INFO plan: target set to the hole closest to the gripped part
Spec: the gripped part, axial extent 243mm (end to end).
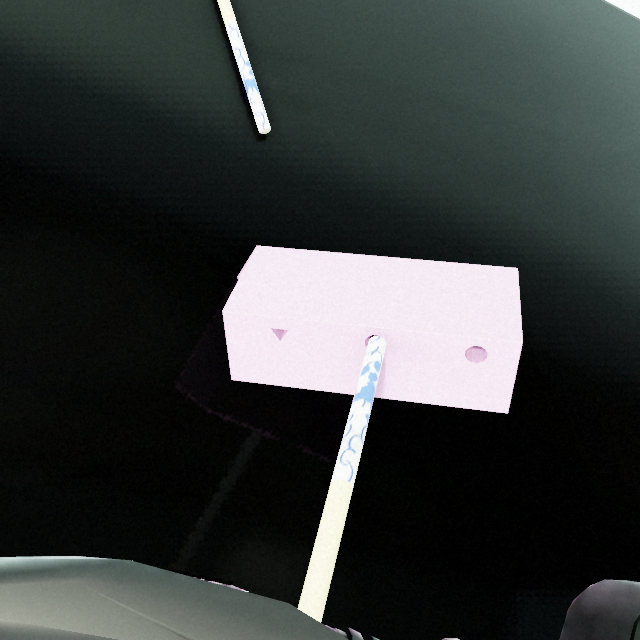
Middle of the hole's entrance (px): (375, 343)
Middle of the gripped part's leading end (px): (377, 341)
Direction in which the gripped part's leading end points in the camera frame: [0.22, -0.59, 0.78]
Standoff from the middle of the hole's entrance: 1.2 mm
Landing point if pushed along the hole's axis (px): (378, 339)
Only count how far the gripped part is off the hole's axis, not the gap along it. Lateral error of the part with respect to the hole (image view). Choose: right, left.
Right
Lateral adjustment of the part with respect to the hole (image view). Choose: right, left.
Left
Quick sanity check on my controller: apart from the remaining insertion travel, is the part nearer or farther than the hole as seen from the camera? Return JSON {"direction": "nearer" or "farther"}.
{"direction": "nearer"}
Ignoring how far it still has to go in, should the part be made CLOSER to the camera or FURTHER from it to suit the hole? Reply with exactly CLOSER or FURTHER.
FURTHER
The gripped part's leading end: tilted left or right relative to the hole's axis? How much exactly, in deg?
Right, 2°
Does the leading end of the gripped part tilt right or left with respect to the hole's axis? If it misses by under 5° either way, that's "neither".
neither
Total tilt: 2°
